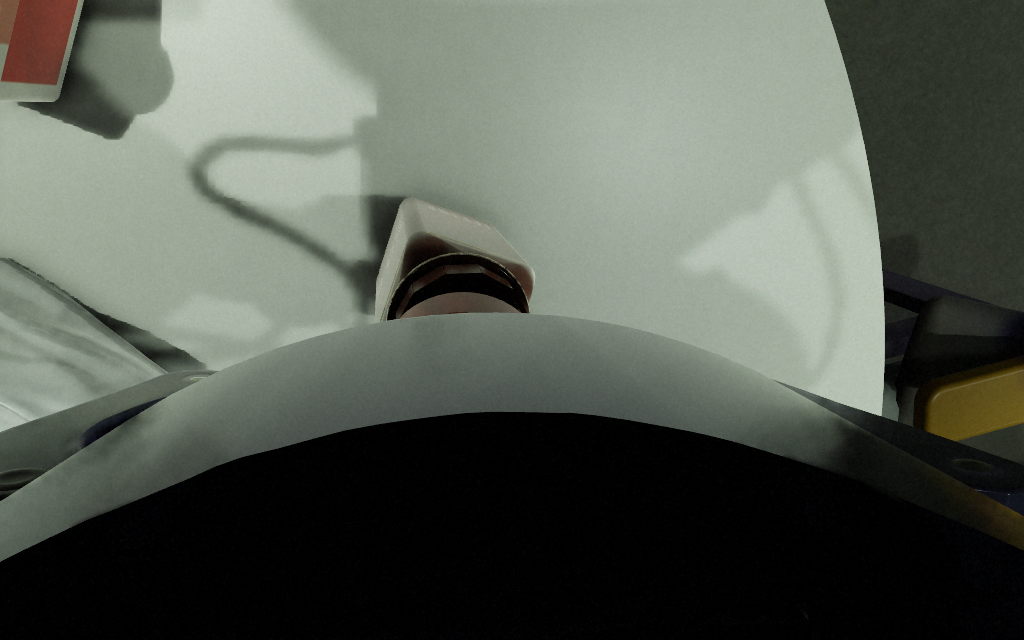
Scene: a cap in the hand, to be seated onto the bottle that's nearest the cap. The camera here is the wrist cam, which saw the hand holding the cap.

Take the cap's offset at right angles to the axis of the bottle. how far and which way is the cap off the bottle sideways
3 mm left
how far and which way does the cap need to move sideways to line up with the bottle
3 mm right
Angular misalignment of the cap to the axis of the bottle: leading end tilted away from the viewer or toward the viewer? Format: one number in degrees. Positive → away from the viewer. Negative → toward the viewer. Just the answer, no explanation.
-1
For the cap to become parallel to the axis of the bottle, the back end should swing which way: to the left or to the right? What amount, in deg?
right, 7 degrees
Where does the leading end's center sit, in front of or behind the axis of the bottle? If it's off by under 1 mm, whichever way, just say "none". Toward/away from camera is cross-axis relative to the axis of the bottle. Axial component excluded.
behind
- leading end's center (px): [463, 370]
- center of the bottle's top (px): [464, 338]
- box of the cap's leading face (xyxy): [378, 291, 546, 442]
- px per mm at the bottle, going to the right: 3.6
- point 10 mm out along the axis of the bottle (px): [469, 351]
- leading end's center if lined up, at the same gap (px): [469, 352]
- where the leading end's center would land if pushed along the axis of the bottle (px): [458, 356]
